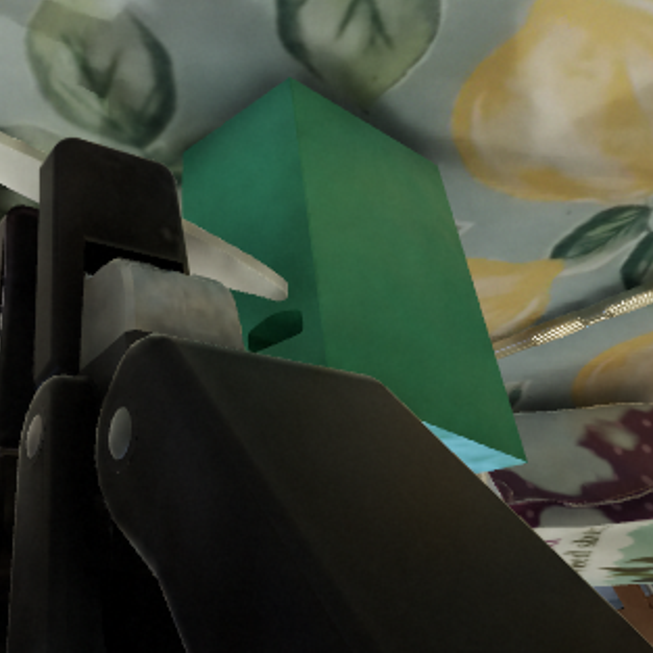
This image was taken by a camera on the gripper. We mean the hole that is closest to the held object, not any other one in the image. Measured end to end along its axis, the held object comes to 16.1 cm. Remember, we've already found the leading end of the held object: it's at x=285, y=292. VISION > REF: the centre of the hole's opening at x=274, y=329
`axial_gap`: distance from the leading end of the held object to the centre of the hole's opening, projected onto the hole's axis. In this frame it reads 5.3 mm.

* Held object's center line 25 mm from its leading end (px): x=164, y=235
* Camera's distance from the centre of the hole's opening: 14.7 cm
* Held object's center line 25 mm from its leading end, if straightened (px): x=176, y=244
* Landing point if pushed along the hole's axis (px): x=306, y=302
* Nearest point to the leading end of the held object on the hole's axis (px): x=253, y=320
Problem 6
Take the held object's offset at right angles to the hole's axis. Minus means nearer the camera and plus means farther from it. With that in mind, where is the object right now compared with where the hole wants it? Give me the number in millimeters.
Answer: -6 mm
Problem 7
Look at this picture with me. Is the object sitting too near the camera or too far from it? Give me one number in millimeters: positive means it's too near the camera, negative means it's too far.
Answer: +6 mm
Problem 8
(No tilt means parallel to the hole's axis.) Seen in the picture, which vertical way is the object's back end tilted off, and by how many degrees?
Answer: Up, 2°
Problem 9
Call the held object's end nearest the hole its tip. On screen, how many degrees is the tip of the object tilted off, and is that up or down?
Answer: 2°, down
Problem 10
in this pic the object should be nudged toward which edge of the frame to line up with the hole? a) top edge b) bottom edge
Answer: b
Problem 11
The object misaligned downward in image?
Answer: No
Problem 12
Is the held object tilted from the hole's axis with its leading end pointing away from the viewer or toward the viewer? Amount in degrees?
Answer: Toward, 13°
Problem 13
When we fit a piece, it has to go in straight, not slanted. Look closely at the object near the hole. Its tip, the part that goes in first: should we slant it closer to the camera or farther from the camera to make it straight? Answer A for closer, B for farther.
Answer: B
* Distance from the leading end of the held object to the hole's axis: 9 mm
